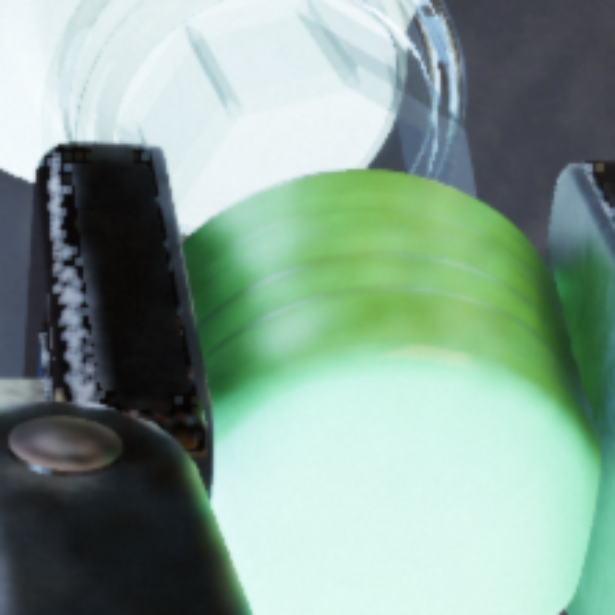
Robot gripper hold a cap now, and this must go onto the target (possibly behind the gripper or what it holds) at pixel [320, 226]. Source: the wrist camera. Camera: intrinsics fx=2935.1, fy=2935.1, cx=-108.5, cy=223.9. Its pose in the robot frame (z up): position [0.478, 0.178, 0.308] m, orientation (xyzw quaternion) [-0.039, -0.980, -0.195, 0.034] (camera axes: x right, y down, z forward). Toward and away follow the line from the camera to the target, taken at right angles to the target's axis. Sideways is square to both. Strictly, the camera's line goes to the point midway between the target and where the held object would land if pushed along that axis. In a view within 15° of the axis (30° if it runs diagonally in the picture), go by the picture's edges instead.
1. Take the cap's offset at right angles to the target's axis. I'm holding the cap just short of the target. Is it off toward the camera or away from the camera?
It's off away from the camera.

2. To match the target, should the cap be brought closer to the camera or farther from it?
Closer

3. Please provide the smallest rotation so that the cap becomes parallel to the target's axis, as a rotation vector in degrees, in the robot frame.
[11, -6, 0]

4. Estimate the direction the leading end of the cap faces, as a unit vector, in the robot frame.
[-0.11, -0.19, -0.98]

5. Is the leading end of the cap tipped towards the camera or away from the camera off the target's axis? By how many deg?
towards, 7 deg

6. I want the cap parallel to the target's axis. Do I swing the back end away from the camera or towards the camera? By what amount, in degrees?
towards, 7 deg

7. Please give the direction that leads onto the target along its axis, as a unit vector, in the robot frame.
[0.00, 0.00, -1.00]

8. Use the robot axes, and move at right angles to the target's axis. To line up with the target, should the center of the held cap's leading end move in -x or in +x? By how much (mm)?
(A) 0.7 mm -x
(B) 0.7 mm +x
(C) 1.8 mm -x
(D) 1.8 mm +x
B

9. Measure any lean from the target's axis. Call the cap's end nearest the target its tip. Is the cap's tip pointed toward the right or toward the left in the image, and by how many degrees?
Toward the right, 10°

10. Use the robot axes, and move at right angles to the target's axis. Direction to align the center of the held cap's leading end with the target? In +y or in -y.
-y
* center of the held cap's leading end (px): (344, 341)
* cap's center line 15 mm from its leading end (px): (373, 501)
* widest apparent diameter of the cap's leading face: 436 px
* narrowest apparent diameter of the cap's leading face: 347 px
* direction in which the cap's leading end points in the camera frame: [0.02, -0.55, 0.83]
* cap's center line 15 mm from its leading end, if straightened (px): (405, 455)
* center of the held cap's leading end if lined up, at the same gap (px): (332, 247)
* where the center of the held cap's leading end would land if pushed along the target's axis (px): (332, 319)
